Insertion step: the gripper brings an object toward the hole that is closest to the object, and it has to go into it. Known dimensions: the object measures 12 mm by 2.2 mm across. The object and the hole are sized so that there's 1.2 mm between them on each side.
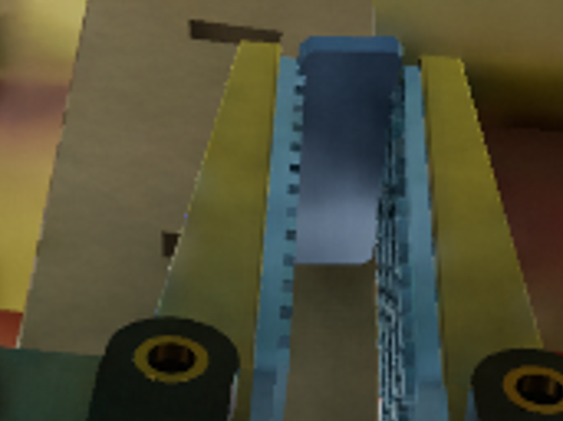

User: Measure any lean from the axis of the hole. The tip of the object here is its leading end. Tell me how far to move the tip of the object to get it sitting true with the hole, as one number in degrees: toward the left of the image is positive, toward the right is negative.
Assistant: 4°
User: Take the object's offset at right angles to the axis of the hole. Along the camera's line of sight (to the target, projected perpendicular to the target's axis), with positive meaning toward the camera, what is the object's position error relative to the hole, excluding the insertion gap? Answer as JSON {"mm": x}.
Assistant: {"mm": 5.4}
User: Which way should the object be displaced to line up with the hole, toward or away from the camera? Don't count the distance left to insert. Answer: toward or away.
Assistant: away
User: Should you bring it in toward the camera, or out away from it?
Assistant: Out away from it
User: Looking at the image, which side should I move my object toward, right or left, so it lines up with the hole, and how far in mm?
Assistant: Left, 14.1 mm
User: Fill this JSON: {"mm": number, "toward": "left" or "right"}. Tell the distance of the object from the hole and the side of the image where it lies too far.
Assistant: {"mm": 14.1, "toward": "right"}
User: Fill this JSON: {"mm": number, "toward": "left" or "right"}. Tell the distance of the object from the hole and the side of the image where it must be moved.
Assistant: {"mm": 14.1, "toward": "left"}
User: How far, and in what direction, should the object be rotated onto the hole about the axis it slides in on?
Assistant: 7 degrees clockwise
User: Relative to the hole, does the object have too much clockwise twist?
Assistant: No.
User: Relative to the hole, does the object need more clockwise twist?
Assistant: Yes.
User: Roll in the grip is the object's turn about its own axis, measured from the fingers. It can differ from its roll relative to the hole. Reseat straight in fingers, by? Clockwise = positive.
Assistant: +8°
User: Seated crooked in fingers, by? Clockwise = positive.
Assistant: -8°
